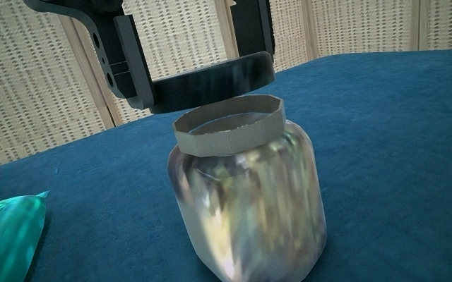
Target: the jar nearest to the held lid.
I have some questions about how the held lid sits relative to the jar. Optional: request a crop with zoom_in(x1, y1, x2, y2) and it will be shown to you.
zoom_in(120, 0, 380, 260)
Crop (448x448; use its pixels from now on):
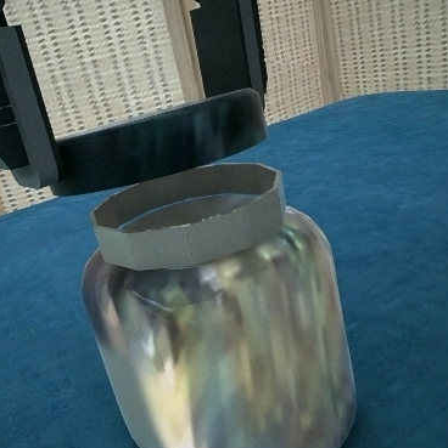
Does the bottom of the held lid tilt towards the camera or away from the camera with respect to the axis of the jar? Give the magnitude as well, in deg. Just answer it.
Towards, 5°
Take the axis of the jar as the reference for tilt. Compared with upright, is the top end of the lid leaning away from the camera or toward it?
away
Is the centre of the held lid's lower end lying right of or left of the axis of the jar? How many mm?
Left, 5.3 mm
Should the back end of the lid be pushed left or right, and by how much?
Right, 2°
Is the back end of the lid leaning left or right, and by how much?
Left, 2°
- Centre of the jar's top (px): x=183, y=192
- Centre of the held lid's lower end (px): x=158, y=162
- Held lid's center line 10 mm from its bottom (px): x=149, y=130
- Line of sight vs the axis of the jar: 74°
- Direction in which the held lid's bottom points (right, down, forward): [0.26, 0.92, 0.28]
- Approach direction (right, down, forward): [0.22, 0.90, 0.37]
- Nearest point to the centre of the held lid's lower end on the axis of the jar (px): x=175, y=158
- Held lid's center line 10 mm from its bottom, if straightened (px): x=150, y=130
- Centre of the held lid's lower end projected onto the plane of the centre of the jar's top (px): x=167, y=196
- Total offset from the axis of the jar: 5.3 mm
